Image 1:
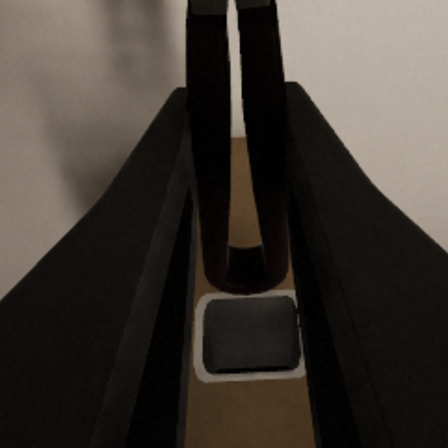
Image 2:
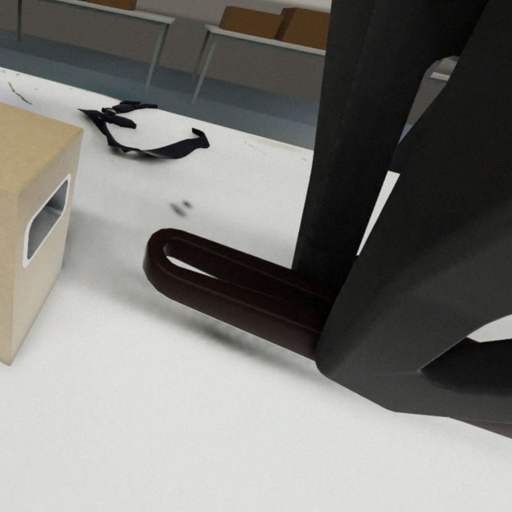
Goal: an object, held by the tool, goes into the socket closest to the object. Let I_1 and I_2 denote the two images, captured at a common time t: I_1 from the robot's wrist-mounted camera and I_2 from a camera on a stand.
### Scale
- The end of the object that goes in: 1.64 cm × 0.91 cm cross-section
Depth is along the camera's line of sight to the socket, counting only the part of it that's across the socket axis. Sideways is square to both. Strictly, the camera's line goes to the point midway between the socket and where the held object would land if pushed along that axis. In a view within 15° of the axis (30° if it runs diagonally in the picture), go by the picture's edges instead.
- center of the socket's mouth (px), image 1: [251, 333]
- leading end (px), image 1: [247, 276]
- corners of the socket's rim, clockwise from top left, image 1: [203, 299], [295, 295], [302, 370], [201, 375]
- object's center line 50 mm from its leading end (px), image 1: [237, 114]
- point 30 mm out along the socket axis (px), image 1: [247, 260]
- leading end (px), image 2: [144, 249]
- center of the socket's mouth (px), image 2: [49, 216]
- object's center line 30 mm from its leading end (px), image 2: [268, 298]
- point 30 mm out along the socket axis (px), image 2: [151, 258]
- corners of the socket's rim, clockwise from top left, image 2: [69, 176], [63, 211], [26, 264], [29, 224]
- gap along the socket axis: 0.0277 m
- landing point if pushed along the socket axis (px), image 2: [50, 211]
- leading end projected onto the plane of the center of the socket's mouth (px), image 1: [250, 343]

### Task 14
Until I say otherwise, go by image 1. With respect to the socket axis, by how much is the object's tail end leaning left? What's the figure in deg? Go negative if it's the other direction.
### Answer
0

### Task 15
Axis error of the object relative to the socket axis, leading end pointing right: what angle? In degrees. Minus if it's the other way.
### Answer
0

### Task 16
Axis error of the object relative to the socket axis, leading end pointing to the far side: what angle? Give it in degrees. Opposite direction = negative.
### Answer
1

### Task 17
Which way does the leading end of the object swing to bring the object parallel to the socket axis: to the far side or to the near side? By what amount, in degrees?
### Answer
near side, 1°

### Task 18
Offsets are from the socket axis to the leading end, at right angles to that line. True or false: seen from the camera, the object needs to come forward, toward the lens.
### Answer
False

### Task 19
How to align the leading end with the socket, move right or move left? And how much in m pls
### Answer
right, 0.0002 m
